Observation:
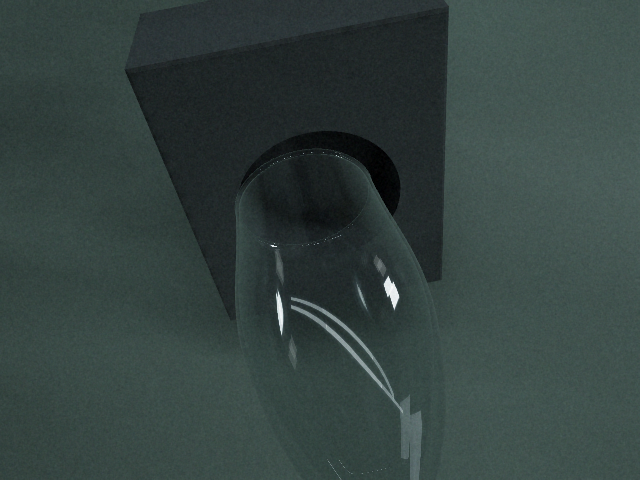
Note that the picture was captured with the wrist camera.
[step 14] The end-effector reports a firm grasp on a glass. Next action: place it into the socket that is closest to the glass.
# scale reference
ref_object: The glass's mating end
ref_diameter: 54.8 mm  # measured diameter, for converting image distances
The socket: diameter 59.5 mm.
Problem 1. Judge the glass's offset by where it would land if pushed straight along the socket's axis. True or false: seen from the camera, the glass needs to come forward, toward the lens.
False

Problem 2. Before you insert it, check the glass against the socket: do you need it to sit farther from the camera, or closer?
Farther

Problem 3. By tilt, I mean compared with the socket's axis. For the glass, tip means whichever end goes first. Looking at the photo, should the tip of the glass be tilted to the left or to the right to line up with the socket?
To the right.

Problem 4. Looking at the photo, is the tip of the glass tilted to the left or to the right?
To the left.

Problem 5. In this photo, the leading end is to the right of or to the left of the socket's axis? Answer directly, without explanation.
Left

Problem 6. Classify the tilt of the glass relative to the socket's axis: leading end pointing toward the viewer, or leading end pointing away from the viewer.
Toward

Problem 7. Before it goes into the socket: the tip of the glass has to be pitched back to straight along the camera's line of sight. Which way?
Away from the lens
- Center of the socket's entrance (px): [320, 201]
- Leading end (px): [304, 201]
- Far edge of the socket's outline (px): [330, 257]
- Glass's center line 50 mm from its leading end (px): [335, 323]
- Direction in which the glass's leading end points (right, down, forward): [-0.20, -0.76, 0.61]
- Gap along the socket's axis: 4.4 mm
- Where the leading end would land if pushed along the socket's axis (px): [303, 193]
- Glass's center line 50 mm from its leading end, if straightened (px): [323, 311]
